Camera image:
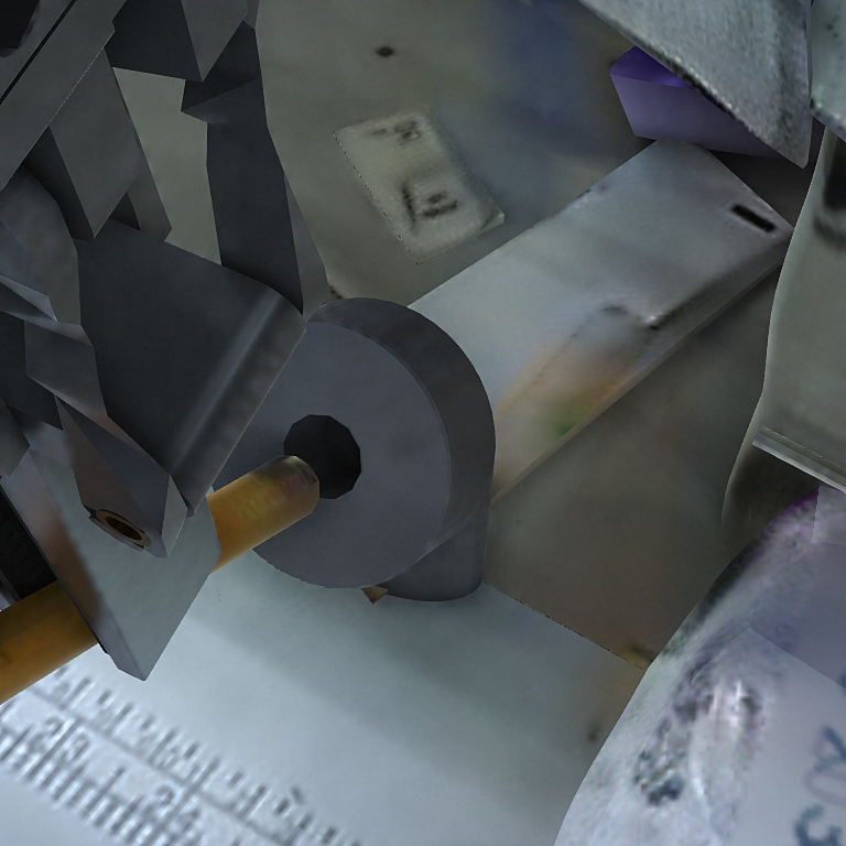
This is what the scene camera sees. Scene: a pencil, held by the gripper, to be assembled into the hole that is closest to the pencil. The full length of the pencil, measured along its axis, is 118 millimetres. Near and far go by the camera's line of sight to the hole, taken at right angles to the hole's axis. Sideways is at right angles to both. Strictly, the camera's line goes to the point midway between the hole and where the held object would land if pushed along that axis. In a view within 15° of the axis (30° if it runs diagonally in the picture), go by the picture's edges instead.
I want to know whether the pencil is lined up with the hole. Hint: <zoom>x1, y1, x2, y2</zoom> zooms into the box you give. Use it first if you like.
<zoom>150, 380, 390, 620</zoom>
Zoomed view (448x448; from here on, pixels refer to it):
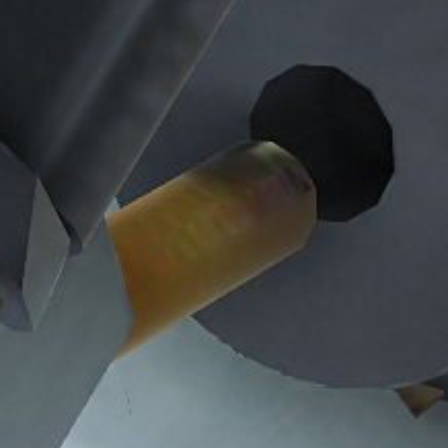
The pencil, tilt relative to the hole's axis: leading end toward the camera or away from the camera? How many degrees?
Away, 5°
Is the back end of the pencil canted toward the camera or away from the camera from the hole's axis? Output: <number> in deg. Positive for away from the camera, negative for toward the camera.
-5
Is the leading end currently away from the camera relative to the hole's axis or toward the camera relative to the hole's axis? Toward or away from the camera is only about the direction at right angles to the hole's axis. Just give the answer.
Away
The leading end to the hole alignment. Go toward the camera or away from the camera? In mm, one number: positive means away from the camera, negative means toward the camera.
-2
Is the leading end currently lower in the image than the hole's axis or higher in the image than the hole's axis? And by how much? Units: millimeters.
Lower, 2 mm
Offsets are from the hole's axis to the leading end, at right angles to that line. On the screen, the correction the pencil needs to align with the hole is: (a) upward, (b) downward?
(a) upward
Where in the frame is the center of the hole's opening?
(321, 143)
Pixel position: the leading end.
(265, 197)
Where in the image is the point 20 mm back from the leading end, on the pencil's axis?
(169, 253)
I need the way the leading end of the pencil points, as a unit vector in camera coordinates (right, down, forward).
[0.35, -0.21, 0.91]
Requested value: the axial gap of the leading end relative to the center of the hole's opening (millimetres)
10 mm
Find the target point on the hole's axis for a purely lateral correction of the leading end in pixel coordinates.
(268, 172)
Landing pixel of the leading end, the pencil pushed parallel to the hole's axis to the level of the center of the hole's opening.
(318, 167)
